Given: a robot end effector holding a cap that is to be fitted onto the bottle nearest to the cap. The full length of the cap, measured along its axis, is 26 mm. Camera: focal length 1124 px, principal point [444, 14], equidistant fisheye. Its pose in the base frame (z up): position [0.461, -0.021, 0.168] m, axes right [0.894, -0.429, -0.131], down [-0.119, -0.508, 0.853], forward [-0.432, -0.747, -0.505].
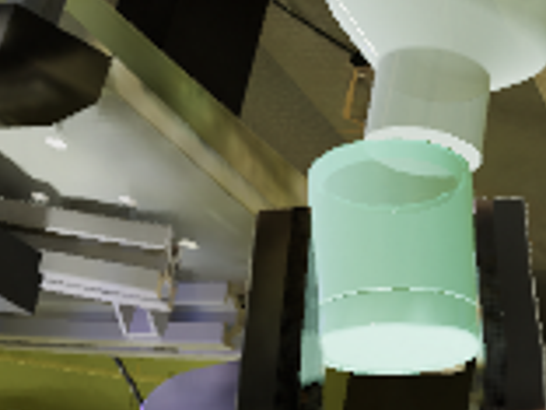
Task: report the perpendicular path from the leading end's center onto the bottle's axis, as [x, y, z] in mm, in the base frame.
[-0.9, -9.2, 0.0]
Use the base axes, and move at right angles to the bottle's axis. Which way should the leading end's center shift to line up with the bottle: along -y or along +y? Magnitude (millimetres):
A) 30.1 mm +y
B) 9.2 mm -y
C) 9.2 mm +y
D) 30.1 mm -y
B
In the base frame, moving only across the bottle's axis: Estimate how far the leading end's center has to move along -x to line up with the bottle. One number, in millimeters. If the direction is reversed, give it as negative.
0.9
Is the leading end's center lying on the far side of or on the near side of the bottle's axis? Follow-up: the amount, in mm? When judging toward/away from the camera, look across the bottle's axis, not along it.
Near side, 8.4 mm
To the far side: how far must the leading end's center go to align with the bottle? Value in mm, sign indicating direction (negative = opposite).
8.4
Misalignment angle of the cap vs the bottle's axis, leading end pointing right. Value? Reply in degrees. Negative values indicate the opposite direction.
-10.0
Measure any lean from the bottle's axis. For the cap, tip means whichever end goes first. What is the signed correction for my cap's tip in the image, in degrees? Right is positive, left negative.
10.0°
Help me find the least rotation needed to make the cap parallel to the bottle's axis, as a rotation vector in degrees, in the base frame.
[-2, -11, 0]
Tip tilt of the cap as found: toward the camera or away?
As found, the tip is tilted 4.1° away from the camera.
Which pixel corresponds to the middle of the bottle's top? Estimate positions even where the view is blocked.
[421, 153]
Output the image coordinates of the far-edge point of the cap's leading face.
[386, 207]
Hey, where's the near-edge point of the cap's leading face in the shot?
[393, 136]
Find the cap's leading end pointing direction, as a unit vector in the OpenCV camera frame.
[-0.05, -0.83, 0.55]
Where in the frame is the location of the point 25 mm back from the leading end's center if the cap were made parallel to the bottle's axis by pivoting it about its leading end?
[361, 349]
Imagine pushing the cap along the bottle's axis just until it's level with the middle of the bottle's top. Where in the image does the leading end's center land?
[398, 125]
